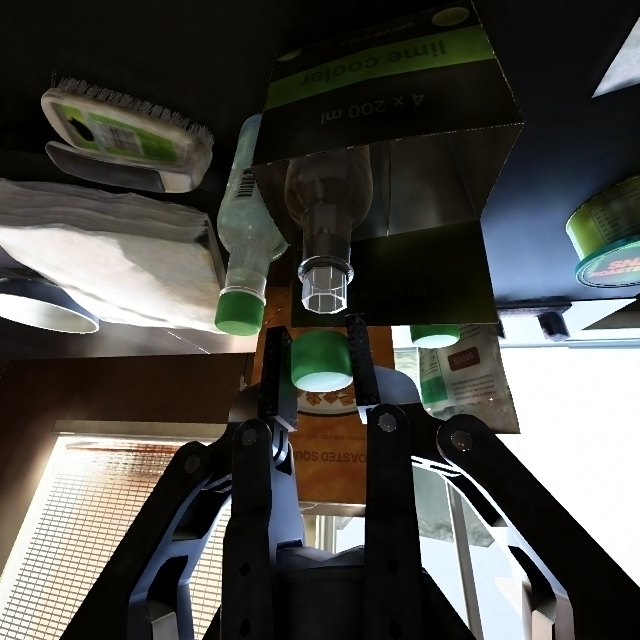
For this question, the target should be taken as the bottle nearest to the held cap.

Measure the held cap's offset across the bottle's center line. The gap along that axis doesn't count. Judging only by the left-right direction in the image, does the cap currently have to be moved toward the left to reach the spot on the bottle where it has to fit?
No

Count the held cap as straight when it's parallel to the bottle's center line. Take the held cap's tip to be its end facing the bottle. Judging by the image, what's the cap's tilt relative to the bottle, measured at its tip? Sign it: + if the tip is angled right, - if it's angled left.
-5°

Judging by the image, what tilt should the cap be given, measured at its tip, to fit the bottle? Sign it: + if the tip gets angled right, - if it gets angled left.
5°

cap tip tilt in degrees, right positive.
-5

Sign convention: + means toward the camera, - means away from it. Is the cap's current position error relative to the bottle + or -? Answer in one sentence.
The error is -.

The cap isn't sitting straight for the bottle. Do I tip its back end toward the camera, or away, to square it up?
Away

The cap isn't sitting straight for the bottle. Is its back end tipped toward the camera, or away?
Toward

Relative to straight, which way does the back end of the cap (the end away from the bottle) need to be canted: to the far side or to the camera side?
Far side
